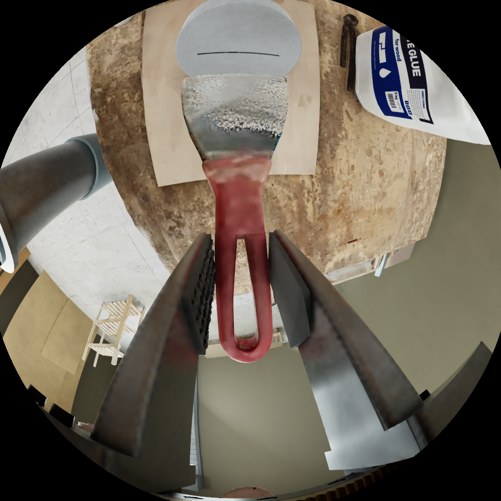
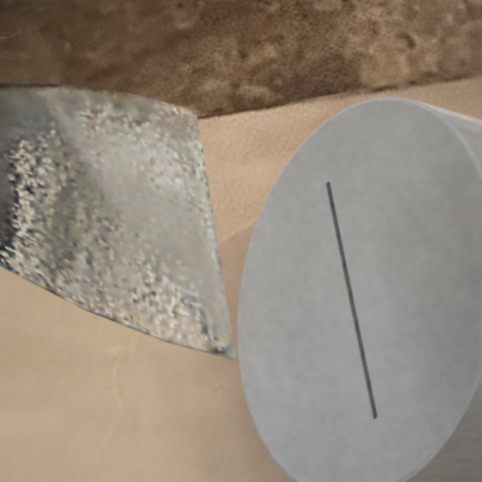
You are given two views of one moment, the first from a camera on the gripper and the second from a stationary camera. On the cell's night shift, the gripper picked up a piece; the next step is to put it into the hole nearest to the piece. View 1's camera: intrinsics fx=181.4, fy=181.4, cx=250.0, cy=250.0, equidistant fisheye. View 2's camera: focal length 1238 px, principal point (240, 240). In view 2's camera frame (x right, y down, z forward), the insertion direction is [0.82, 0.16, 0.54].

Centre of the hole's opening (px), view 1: (238, 52)
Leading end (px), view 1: (234, 73)
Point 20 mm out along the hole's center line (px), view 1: (239, 61)
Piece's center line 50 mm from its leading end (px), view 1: (235, 114)
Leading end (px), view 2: (213, 227)
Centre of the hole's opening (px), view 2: (350, 294)
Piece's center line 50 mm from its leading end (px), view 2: (59, 187)
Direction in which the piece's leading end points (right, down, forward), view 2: [0.78, 0.20, 0.59]
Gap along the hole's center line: 58.9 mm
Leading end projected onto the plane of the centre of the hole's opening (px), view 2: (374, 260)
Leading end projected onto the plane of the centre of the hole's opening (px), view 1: (234, 42)
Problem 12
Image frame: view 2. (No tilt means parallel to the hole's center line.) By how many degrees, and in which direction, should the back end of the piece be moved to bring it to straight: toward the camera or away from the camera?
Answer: 3°, away from the camera
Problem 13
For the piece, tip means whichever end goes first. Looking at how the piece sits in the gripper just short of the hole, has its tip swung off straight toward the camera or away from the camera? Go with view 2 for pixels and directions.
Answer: Its tip has swung 3° away from the camera.
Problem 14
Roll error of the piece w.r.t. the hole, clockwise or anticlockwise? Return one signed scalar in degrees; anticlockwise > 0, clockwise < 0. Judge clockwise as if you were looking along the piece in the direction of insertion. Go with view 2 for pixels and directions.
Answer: +1
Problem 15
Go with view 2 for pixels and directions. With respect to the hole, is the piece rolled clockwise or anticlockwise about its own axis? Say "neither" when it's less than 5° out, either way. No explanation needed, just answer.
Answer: neither
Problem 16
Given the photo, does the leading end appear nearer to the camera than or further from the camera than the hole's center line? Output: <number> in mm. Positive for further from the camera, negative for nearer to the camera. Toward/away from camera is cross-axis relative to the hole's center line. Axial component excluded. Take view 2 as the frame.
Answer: -8.5
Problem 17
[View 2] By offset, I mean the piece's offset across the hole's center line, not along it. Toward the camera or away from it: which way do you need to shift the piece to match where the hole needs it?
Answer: Away
